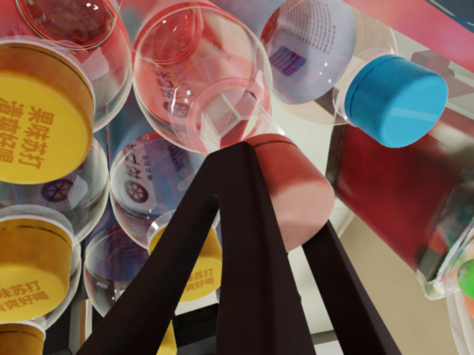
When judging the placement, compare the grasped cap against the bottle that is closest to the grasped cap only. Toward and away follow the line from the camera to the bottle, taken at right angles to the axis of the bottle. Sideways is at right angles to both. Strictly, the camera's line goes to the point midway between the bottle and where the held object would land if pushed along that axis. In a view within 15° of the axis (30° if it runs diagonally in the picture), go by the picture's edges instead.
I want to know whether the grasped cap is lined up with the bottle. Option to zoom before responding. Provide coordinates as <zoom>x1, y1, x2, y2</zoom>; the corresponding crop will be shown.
<zoom>160, 30, 370, 240</zoom>
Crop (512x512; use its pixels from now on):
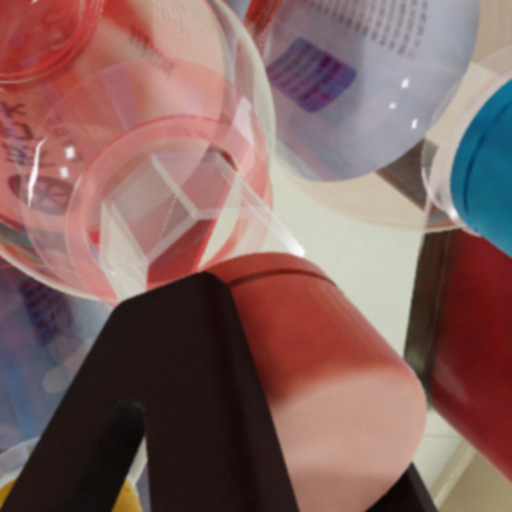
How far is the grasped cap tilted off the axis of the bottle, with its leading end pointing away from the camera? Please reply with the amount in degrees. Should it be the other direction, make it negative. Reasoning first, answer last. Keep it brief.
Leading end at (235, 354)
20 mm back along its center line: (315, 470)
If it were straight, that would be at (307, 465)
The difference has a component of 9.6 px away from the camera
At about 5.74 px/mm, that's 9.6 / 5.74 = 1.7 mm
Its back end leans asin(1.7 / 20) = 5° that way, so its leading end points towards the camera
Answer: -5
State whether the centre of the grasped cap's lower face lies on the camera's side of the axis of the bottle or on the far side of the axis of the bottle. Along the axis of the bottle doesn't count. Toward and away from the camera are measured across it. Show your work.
Leading end at (235, 354), bottle at (219, 288)
Gap along the axis ≈ 7.9 mm
Pushed straight on, it lands at (212, 320)
Its miss has a component of 22.1 px away from the camera
Scale that way ≈ 5.92 px/mm
Offset = 22.1 / 5.92 = 3.7 mm
Answer: Far side
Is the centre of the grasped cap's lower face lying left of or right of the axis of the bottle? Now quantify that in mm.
Left, 2.9 mm
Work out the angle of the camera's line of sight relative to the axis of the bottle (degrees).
39 deg
